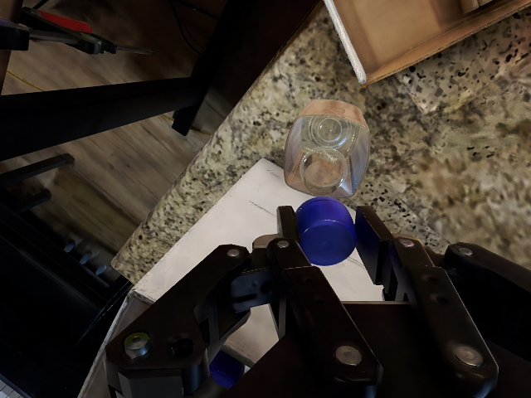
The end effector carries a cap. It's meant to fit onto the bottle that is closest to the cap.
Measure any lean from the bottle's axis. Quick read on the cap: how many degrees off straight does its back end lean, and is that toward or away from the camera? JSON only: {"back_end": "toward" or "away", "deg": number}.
{"back_end": "away", "deg": 9}
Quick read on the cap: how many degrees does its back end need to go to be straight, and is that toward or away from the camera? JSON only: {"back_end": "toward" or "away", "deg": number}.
{"back_end": "toward", "deg": 9}
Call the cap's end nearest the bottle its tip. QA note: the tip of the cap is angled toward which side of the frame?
Left
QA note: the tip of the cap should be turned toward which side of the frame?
Right
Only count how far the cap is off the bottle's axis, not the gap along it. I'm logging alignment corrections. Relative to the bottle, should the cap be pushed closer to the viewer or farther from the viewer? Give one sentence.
It should be pushed closer to the viewer.
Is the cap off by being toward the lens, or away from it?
Away from the lens, 10.6 mm.
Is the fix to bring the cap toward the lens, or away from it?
Toward the lens, 10.6 mm.
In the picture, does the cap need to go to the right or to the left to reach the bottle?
It needs to go to the left.
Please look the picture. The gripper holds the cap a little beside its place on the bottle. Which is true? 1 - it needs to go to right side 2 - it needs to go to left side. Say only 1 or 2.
2
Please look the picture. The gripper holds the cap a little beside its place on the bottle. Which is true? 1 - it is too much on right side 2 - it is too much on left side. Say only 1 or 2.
1
